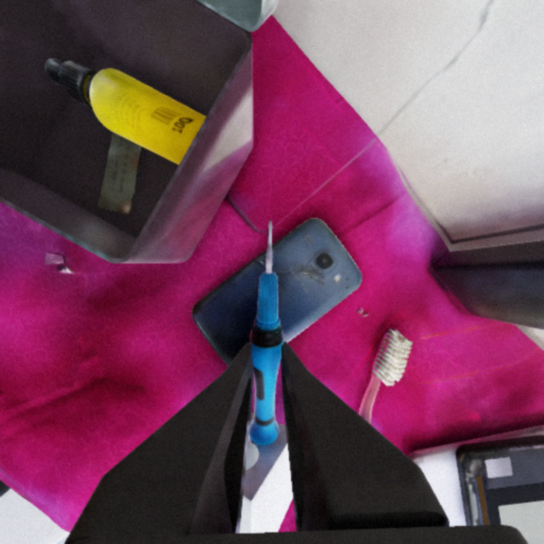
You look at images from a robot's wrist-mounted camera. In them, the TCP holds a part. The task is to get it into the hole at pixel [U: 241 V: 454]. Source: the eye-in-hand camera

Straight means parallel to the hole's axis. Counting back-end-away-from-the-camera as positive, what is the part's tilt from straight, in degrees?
-15.7 degrees
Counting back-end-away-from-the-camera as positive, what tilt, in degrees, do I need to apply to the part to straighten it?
15.7 degrees
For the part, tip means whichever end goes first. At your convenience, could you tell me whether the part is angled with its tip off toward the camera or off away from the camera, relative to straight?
Away
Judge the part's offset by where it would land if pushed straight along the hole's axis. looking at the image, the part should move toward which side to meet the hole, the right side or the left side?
the left side
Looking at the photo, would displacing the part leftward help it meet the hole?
Yes
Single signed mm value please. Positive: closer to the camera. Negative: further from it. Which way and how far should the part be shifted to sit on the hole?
10.3
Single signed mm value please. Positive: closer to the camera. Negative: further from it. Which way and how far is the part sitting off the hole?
-10.3
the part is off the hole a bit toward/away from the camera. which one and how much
away, 10.3 mm
